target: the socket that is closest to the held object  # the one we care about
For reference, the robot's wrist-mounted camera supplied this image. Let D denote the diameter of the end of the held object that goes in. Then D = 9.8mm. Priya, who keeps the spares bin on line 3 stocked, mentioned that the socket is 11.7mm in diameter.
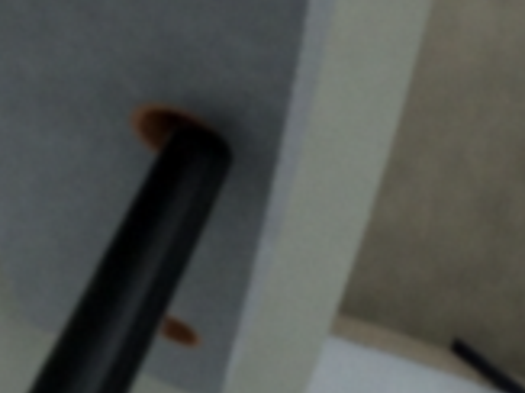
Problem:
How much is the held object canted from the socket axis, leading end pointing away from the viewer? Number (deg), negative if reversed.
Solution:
0
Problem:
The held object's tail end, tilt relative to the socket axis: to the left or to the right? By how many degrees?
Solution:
left, 1 deg
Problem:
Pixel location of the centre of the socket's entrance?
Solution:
(178, 138)
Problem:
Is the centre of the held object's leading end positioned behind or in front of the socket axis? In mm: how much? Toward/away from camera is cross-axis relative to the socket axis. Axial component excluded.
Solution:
in front, 3.5 mm
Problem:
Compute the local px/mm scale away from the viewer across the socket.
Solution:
3.7
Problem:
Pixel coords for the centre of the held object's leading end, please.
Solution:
(204, 142)
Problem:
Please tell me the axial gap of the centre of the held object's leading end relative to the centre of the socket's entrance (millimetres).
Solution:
1.0 mm
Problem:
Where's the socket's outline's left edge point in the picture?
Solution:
(139, 119)
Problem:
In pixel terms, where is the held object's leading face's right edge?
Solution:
(235, 158)
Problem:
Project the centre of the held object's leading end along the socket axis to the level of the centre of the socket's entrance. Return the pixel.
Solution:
(206, 137)
